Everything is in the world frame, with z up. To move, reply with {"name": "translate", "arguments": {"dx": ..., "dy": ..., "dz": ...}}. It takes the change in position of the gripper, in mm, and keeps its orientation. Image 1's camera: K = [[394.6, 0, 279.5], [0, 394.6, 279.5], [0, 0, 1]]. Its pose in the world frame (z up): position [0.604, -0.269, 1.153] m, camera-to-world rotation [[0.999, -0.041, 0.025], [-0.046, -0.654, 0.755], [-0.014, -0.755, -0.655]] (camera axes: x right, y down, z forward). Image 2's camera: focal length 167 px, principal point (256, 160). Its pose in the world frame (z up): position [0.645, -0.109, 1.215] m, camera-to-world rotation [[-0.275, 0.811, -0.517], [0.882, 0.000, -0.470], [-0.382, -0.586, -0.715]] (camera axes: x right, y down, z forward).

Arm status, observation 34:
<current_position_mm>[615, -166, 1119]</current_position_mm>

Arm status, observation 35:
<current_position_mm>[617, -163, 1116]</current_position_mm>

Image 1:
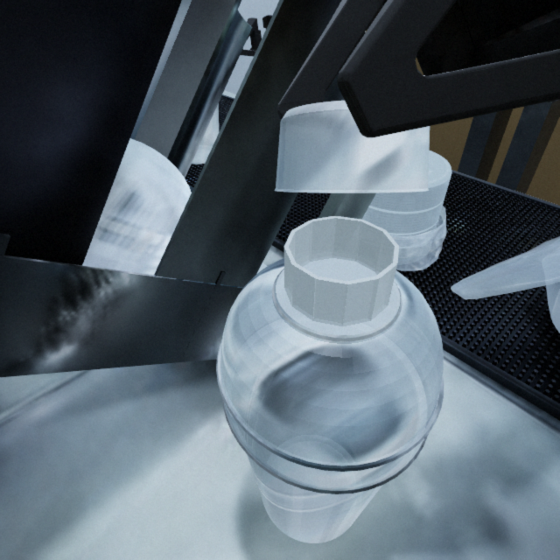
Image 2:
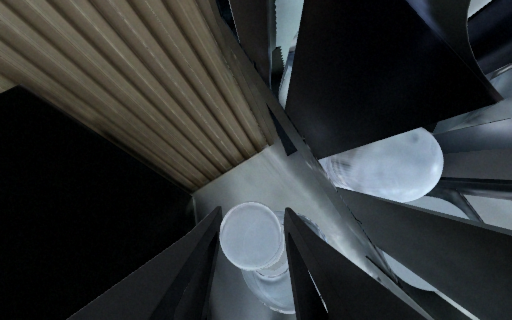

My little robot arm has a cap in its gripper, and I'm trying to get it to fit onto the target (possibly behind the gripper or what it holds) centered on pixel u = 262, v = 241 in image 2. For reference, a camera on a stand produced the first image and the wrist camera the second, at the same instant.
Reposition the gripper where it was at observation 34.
{"name": "translate", "arguments": {"dx": -2, "dy": -3, "dz": 3}}
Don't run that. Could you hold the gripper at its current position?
{"name": "translate", "arguments": {"dx": 0, "dy": 0, "dz": 0}}
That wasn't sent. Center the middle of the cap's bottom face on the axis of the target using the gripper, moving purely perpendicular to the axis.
{"name": "translate", "arguments": {"dx": 0, "dy": 0, "dz": 0}}
